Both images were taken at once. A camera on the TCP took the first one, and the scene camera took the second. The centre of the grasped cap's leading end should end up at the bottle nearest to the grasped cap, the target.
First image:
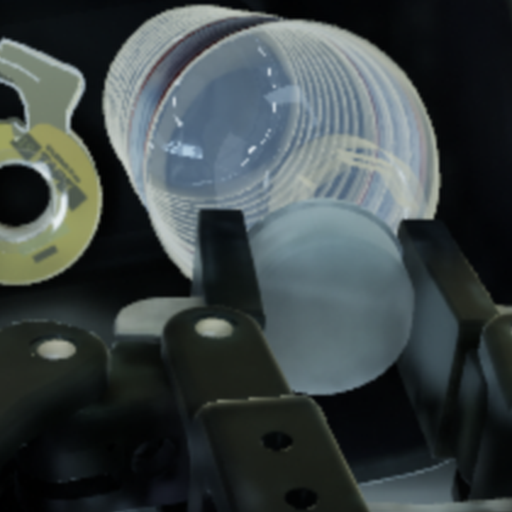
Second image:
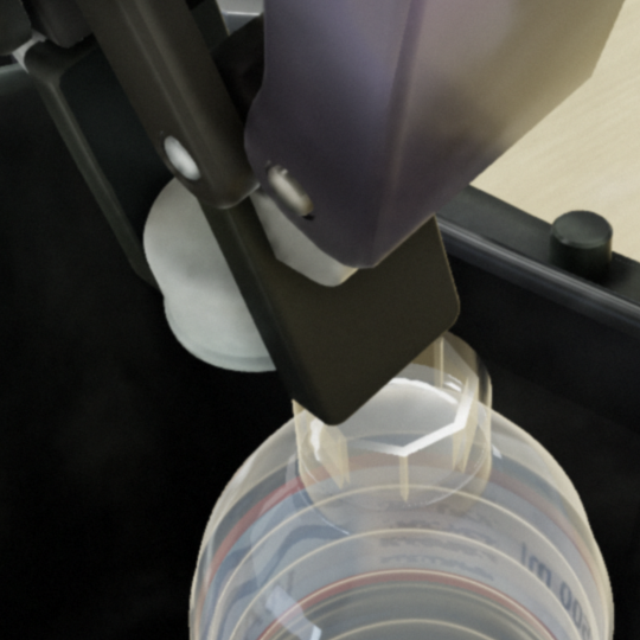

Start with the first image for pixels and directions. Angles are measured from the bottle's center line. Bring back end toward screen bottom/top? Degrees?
Toward screen top, 10°
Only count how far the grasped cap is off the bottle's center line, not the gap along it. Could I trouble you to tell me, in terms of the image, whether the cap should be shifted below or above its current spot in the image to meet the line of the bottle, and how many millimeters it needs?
Above, 6.4 mm
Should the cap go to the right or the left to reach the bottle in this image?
The right
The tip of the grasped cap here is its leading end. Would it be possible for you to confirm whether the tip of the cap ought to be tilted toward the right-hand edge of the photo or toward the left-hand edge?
It ought to be tilted toward the left-hand edge.
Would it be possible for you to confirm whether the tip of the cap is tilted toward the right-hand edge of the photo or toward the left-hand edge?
It is tilted toward the right-hand edge.
